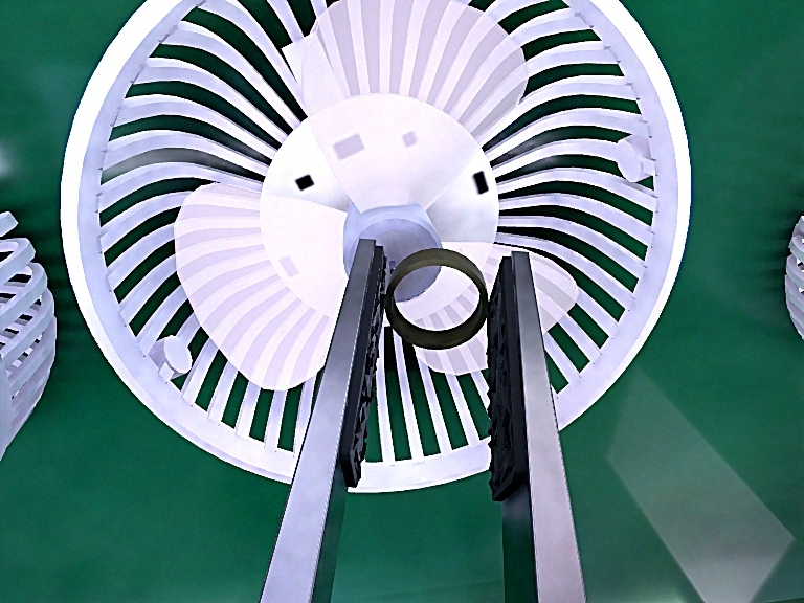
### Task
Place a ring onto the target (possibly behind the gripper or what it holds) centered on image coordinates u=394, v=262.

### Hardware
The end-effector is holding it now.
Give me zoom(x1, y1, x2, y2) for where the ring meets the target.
zoom(320, 160, 570, 410)
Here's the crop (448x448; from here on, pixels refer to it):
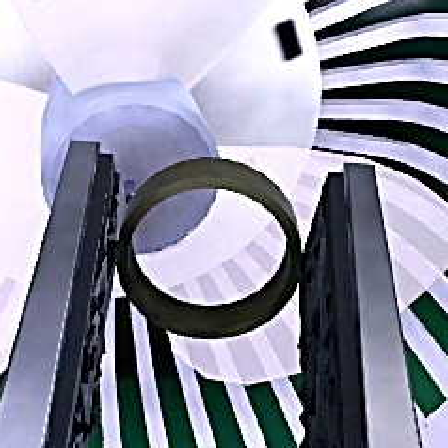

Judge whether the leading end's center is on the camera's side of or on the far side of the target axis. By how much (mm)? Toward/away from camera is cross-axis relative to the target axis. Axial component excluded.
9 mm to the far side

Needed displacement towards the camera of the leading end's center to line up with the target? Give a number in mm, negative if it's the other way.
9

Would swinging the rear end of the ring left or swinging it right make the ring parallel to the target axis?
Right

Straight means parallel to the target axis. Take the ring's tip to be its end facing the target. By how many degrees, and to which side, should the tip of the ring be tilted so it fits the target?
11° to the left

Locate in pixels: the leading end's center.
(208, 240)

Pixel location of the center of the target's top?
(133, 182)

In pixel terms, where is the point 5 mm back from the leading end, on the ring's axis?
(208, 255)

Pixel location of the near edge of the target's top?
(105, 103)

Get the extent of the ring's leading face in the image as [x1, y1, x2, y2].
[120, 157, 298, 314]

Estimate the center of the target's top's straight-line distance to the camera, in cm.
13.5 cm

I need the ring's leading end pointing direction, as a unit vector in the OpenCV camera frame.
[0.08, -0.48, 0.87]

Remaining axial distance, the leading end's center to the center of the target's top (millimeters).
10 mm

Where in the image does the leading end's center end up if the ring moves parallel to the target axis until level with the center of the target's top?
(197, 212)
